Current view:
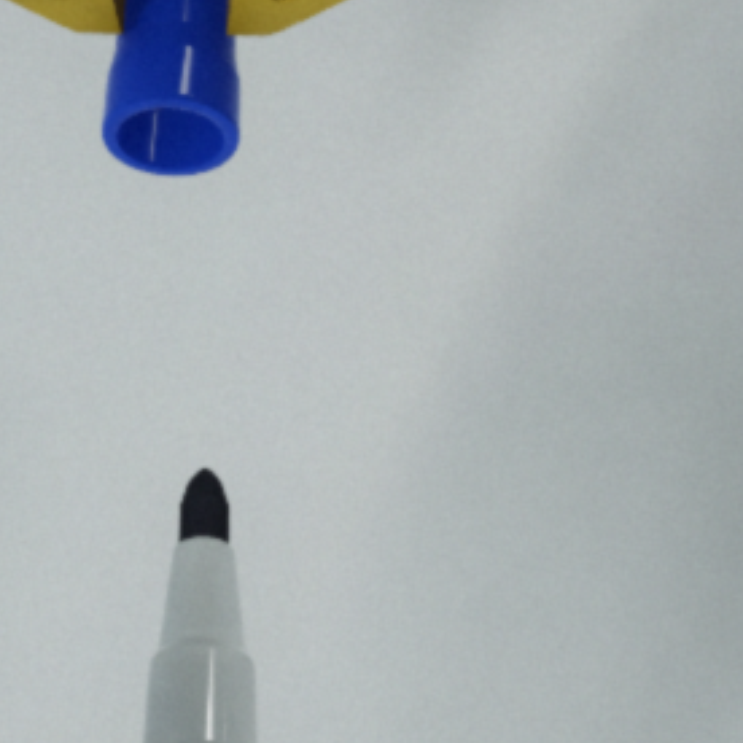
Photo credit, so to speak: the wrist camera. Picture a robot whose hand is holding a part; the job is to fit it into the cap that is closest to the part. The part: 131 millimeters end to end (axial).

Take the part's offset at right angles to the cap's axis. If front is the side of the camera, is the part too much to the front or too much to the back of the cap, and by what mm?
Too much to the front, 2.6 mm.

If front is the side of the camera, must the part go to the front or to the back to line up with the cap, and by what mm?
To the back, 2.6 mm.

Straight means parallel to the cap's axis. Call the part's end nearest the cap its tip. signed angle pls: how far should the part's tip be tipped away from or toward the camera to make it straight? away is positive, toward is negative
-16°

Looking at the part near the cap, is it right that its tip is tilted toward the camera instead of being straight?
No
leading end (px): (205, 470)
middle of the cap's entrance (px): (170, 140)
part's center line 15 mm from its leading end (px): (202, 615)
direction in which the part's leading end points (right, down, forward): [0.04, -0.89, 0.45]
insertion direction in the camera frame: [0.06, -0.98, 0.19]

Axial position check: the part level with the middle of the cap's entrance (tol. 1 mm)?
no
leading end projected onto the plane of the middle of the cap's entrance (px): (222, 128)
